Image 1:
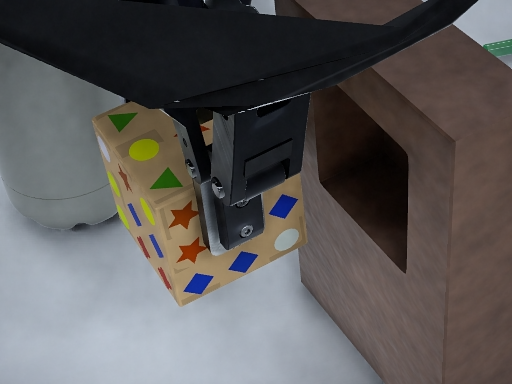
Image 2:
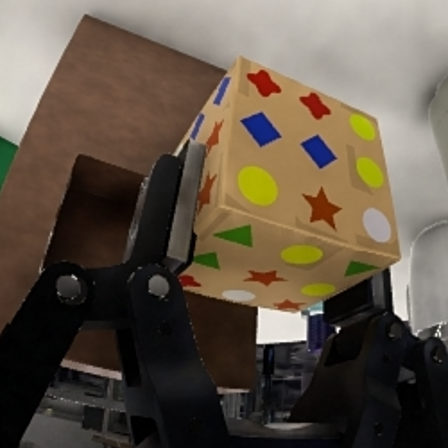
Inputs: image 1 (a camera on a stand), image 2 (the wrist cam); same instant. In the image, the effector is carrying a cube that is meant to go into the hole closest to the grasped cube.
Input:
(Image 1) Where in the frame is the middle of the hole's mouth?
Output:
[358, 168]

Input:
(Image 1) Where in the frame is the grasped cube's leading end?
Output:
[267, 151]

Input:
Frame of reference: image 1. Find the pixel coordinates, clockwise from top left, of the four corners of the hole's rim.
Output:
[310, 59], [408, 151], [407, 277], [318, 182]

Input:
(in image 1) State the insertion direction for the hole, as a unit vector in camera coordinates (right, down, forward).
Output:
[0.87, -0.39, 0.30]

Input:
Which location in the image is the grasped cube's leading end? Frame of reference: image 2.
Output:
[230, 233]

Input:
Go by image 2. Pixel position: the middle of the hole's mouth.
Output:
[131, 240]

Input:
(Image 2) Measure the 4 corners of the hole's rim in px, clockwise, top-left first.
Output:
[76, 151], [211, 196], [198, 332], [33, 291]

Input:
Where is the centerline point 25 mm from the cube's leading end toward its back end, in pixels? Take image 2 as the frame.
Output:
[265, 202]

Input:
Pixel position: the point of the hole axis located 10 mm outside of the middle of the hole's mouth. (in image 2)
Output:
[138, 231]

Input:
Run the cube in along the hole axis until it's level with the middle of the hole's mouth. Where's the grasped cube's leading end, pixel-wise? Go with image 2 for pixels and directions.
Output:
[208, 251]

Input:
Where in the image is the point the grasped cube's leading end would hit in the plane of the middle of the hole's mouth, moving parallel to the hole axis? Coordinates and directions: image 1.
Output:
[313, 131]

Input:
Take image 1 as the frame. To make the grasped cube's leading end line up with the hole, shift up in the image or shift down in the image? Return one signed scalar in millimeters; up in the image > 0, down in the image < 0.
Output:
-19

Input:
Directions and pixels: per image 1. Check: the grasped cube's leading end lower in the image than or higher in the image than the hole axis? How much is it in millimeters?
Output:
19 mm higher

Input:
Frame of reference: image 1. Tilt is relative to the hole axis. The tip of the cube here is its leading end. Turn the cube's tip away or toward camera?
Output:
away

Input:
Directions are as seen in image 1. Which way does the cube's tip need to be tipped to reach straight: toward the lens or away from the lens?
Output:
Away from the lens, by 2°.

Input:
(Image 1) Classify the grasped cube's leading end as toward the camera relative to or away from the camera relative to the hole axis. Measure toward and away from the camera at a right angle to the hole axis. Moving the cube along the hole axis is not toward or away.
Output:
Away

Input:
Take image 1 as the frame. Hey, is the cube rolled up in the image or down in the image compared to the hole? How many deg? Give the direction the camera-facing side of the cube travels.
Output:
2 degrees down
